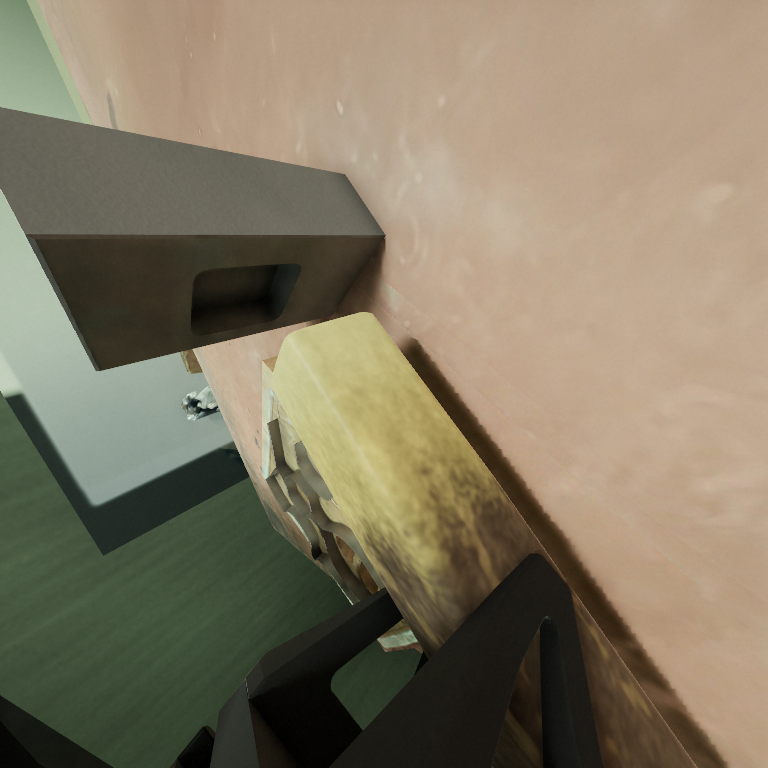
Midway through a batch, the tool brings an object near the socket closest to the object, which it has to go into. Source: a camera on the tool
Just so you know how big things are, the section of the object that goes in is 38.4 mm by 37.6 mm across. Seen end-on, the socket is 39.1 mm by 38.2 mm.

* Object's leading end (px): (317,345)
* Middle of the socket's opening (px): (247,300)
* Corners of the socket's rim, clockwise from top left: (192,270), (305,262), (279,319), (190,338)
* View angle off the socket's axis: 59°
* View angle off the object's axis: 68°
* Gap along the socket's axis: 29.8 mm
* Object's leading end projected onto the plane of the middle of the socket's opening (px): (279,283)
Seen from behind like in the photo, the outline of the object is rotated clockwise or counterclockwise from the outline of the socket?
counterclockwise
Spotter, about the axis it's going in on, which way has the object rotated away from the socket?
Counterclockwise
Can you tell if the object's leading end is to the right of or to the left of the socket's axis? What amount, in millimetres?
Right, 14.3 mm
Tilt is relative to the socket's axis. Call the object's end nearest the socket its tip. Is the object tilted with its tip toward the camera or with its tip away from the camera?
It's tilted 3° with its tip away from the camera.
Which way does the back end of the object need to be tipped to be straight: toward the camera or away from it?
The back end needs to be tipped away from the camera.
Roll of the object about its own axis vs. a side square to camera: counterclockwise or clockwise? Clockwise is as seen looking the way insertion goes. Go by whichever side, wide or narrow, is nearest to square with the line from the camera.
Clockwise
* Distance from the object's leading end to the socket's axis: 14.3 mm
